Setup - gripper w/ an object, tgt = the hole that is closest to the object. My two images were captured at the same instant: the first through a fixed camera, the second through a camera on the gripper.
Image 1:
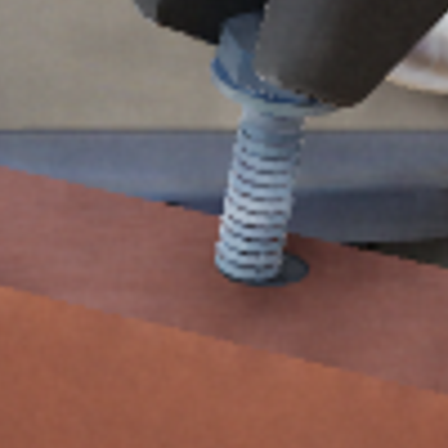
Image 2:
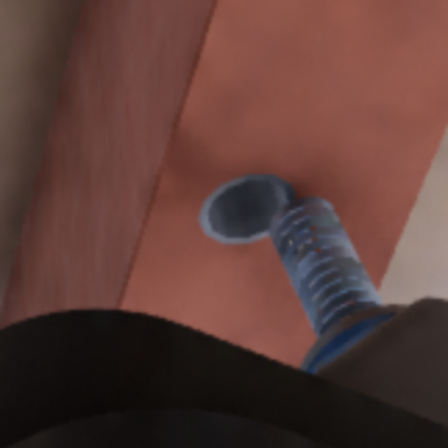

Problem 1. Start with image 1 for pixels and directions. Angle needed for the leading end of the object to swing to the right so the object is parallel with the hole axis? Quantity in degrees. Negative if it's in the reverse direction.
7

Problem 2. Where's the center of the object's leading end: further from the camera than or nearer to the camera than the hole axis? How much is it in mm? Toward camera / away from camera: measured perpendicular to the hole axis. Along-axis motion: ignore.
nearer, 4 mm

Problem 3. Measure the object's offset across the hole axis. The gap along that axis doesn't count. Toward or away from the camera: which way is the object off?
Toward the camera

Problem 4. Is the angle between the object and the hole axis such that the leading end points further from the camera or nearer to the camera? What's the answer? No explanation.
further

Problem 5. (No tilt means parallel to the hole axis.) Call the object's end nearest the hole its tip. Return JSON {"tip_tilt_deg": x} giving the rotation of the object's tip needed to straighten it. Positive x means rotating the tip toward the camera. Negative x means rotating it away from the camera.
{"tip_tilt_deg": 4}
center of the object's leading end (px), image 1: (247, 263)
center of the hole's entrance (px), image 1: (263, 267)
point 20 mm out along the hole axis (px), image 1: (274, 53)
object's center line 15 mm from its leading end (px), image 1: (275, 107)
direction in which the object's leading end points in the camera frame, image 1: [-0.20, 0.91, 0.37]
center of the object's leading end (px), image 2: (302, 224)
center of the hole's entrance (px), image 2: (247, 209)
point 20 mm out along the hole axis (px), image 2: (311, 402)
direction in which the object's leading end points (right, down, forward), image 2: [-0.36, -0.50, 0.79]
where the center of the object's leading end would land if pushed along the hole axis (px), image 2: (295, 206)
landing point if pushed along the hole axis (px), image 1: (246, 285)

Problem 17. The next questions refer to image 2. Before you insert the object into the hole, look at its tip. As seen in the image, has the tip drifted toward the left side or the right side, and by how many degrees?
The left side, 4 degrees

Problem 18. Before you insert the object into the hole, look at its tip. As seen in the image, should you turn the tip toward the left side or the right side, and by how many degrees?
The right side, 4 degrees
